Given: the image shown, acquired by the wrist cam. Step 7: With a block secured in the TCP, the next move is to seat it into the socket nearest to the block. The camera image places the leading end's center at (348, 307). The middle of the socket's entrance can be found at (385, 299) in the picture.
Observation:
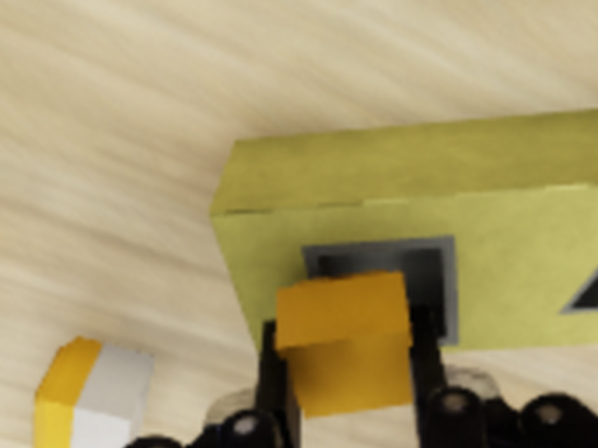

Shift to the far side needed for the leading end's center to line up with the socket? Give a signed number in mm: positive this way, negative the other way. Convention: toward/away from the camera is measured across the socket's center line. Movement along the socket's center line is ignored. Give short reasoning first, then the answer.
Leading end at (348, 307), socket at (385, 299)
Gap along the axis ≈ 2.9 mm
Pushed straight in, it lands at (349, 300)
Its miss has a component of 3.9 px to the far side
Scale that way ≈ 2.7 px/mm
Offset = 3.9 / 2.7 = 1.4 mm
Answer: -1.4
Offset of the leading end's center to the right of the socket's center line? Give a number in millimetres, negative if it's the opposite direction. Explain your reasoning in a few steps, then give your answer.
Leading end at (348, 307), socket at (385, 299)
Gap along the axis ≈ 2.9 mm
Pushed straight in, it lands at (349, 300)
Its miss has a component of 35.9 px left
Scale that way ≈ 3.61 px/mm
Offset = 35.9 / 3.61 = 9.9 mm
Answer: -9.9
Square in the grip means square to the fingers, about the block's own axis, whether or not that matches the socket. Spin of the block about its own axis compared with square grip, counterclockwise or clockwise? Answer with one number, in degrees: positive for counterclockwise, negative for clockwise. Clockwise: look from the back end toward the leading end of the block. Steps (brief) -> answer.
Across its leading end, its midline runs from (301, 314) to (396, 300)
Square in the fingers, that would run from (300, 312) to (396, 303)
So it's rolled about 4° counterclockwise
Answer: +4
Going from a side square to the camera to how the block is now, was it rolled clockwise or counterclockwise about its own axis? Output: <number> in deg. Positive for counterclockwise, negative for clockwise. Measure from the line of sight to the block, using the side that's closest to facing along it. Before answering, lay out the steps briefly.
Across its leading end, its midline runs from (301, 314) to (396, 300)
Square to the camera, that would run from (300, 310) to (396, 304)
So it's rolled about 7° counterclockwise
Answer: +7
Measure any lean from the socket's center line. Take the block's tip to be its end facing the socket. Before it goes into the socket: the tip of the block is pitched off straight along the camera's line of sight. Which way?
Toward the lens
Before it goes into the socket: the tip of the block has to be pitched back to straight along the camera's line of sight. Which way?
Away from the lens
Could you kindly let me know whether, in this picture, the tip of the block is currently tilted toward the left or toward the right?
The tip is tilted toward the left.
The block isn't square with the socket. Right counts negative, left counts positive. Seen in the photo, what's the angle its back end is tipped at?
-7°
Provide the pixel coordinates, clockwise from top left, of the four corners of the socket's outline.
(316, 256), (441, 247), (447, 337), (336, 343)
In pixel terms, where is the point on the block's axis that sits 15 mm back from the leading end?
(351, 350)
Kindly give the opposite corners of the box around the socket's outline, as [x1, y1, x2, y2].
[316, 247, 447, 343]
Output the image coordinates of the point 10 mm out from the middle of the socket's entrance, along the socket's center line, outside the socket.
(384, 323)
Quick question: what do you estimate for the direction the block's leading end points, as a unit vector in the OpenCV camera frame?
[-0.09, -0.78, 0.62]
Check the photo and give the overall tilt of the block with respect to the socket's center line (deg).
9
